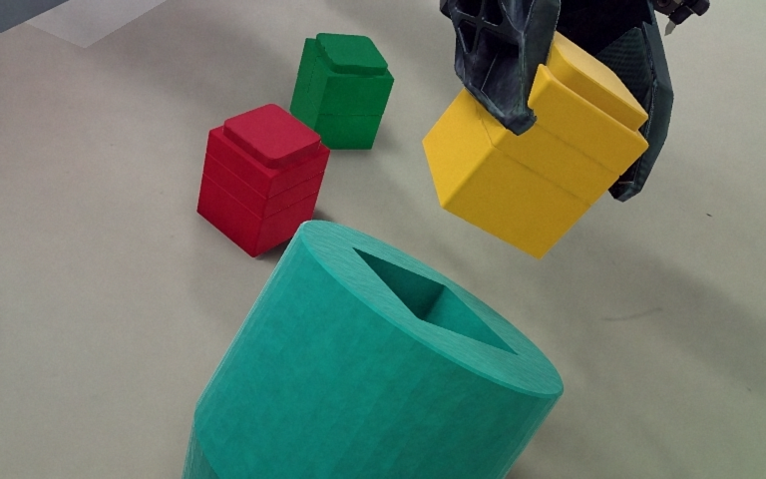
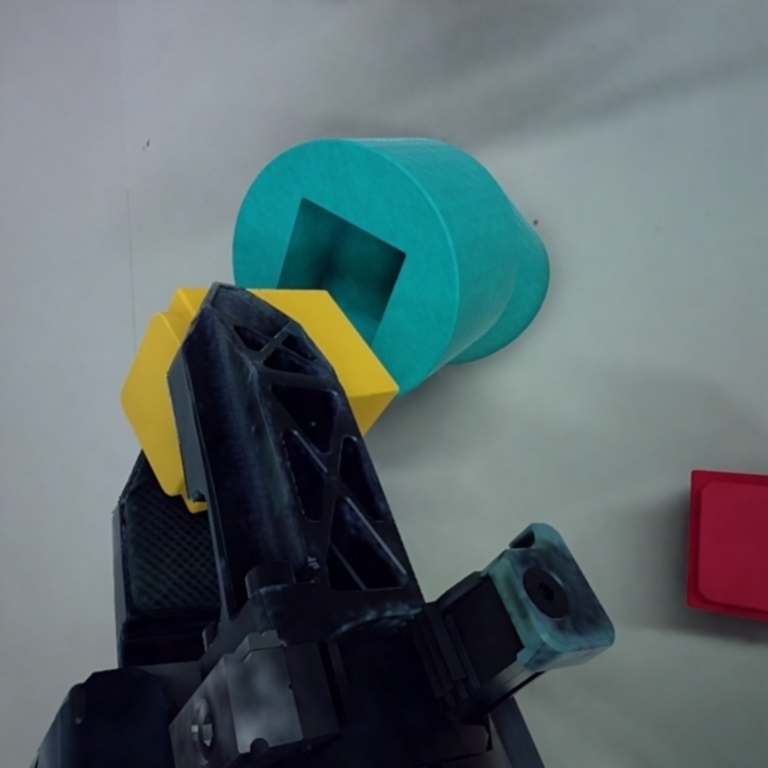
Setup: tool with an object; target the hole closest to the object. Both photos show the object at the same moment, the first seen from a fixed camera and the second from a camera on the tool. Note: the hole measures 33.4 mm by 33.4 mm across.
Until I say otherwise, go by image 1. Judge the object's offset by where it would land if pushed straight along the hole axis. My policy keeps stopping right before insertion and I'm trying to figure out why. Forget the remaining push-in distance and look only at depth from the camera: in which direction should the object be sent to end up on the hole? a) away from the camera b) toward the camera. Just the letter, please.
b
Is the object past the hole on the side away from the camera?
Yes
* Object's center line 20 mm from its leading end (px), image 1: (529, 140)
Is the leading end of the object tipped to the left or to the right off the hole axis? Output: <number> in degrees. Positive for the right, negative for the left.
-8
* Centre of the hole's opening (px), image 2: (334, 281)
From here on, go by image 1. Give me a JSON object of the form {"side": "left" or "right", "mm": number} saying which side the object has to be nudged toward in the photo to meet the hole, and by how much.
{"side": "right", "mm": 3.9}
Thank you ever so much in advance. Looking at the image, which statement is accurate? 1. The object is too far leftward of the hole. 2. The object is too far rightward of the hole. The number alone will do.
1
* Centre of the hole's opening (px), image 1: (433, 300)
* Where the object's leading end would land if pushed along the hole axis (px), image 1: (430, 276)
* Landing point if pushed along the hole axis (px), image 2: (377, 354)
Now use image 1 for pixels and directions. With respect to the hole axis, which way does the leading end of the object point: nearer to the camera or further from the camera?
Further
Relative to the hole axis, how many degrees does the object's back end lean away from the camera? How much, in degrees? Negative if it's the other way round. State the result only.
-16
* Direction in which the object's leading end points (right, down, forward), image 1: [-0.56, 0.69, 0.45]
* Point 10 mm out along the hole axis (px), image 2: (313, 288)
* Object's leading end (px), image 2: (328, 383)
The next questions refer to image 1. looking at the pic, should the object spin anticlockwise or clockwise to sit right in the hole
anticlockwise
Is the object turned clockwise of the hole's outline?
Yes.
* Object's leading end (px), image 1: (479, 198)
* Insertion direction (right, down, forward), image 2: [0.47, -0.33, 0.82]
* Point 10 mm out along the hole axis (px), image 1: (456, 264)
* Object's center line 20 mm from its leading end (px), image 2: (260, 392)
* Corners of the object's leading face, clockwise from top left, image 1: (421, 140), (510, 190), (540, 260), (440, 207)
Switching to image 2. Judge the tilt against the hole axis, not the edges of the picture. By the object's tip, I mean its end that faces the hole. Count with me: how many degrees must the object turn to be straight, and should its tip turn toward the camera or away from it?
8 degrees, away from the camera.
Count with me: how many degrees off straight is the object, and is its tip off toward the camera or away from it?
8 degrees, toward the camera.
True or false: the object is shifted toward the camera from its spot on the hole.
True
